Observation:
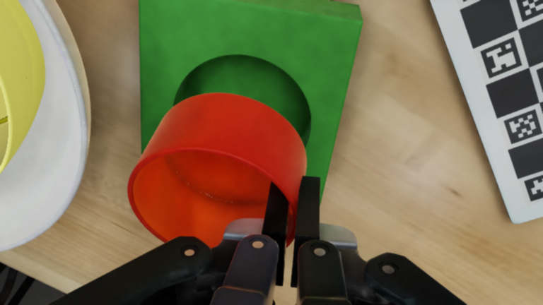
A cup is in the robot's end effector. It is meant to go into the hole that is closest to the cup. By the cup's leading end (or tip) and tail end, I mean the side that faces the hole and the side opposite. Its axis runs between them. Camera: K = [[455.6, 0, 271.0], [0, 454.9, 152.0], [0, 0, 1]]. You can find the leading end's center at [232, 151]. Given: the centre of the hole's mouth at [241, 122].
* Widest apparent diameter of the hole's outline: 140 px
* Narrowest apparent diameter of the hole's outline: 123 px
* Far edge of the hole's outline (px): [221, 175]
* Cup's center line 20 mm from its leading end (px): [220, 186]
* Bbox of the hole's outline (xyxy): [172, 55, 310, 180]
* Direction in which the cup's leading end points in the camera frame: [0.16, -0.67, 0.72]
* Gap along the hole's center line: 31.4 mm
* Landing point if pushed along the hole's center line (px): [244, 117]
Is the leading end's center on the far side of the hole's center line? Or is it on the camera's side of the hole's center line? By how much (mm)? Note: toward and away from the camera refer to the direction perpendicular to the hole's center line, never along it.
2.8 mm to the camera's side
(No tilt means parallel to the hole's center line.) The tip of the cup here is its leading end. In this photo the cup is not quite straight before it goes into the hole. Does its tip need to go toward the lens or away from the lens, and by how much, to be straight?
Away from the lens, 13°
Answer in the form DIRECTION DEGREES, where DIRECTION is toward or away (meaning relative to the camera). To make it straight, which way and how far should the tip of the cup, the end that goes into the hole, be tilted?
away 13
